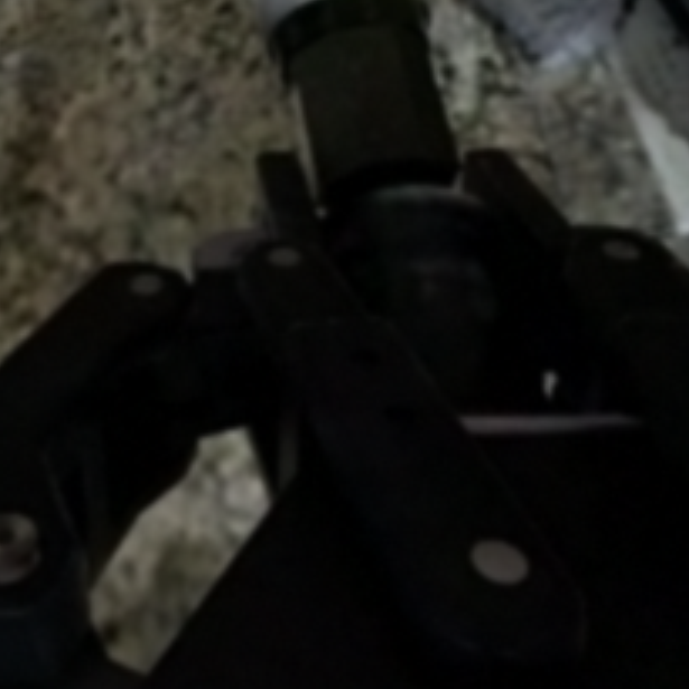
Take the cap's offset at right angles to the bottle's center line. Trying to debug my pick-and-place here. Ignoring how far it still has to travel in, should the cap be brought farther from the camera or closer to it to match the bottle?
Farther
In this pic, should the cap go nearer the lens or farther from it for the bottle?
Farther
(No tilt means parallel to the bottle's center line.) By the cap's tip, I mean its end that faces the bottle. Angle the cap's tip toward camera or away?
toward
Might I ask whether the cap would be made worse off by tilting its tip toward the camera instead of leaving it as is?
No
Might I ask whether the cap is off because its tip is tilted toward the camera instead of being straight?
No
